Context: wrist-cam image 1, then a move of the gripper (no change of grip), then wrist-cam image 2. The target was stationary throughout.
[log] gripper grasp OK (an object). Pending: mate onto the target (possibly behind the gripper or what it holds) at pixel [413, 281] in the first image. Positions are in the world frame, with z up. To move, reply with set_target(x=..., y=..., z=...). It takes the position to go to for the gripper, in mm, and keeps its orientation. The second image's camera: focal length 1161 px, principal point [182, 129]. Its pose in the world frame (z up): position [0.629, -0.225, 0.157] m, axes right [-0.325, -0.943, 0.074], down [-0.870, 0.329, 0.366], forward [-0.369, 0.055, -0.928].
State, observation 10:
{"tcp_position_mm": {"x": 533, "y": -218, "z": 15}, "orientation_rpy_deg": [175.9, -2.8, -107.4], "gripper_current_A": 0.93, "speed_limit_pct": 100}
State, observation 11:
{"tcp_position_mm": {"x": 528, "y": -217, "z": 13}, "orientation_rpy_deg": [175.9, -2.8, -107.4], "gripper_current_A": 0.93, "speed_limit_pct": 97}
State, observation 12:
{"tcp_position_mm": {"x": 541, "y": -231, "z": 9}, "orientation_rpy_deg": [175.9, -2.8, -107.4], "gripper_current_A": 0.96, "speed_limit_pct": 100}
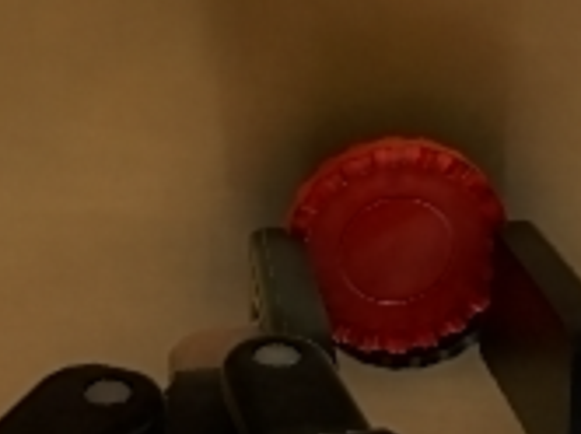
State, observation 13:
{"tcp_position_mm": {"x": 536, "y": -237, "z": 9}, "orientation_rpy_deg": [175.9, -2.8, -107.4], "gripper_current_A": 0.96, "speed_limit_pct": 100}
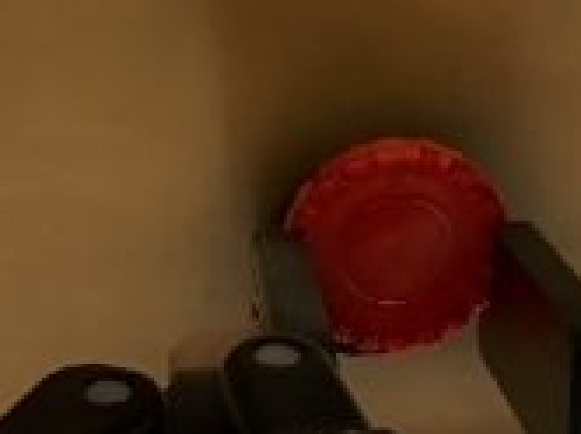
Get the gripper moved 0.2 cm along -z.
set_target(x=536, y=-237, z=7)
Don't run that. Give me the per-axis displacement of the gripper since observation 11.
{"x": 8, "y": -20, "z": -4}
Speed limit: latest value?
100%
